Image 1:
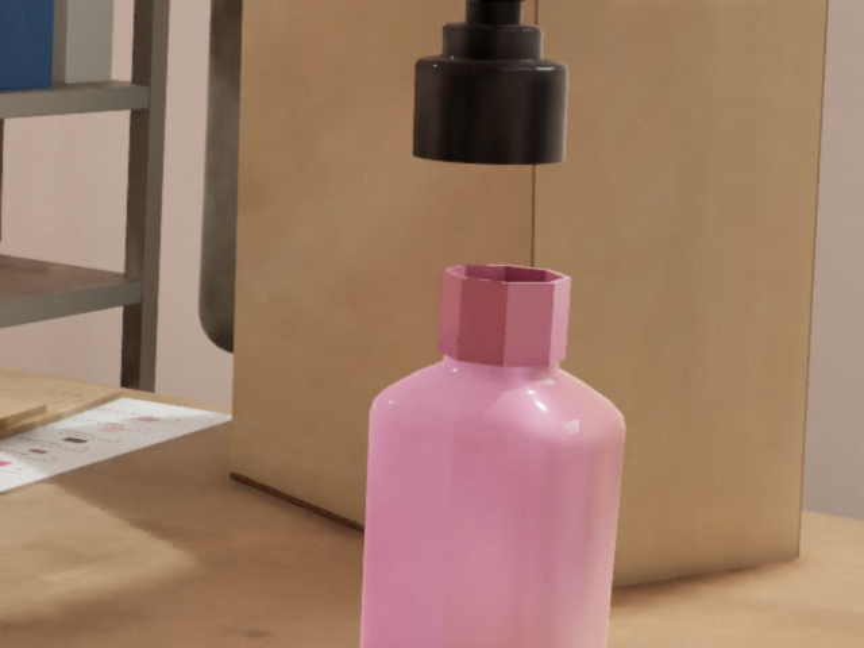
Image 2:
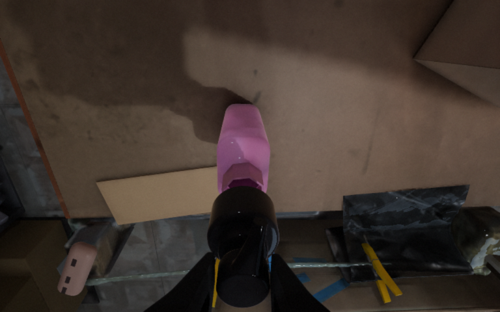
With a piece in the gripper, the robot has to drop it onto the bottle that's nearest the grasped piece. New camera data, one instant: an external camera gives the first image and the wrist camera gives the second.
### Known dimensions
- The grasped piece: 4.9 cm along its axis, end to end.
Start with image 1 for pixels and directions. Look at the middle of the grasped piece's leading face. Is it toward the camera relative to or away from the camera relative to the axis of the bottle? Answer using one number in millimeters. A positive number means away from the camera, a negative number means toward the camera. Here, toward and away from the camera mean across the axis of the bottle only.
2.7
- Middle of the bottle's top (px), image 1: (506, 273)
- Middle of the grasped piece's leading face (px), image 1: (488, 156)
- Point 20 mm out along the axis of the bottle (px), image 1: (512, 187)
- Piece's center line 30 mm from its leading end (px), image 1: (493, 26)
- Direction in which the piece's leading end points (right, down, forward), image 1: [-0.03, 0.99, 0.17]
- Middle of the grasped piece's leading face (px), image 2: (243, 212)
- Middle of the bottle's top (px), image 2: (243, 194)
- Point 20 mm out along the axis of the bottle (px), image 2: (243, 214)
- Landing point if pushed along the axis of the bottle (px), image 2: (242, 186)
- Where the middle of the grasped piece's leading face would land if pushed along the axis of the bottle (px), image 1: (481, 270)

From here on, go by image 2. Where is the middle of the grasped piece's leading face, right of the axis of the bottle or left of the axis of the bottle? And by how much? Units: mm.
Left, 0.3 mm
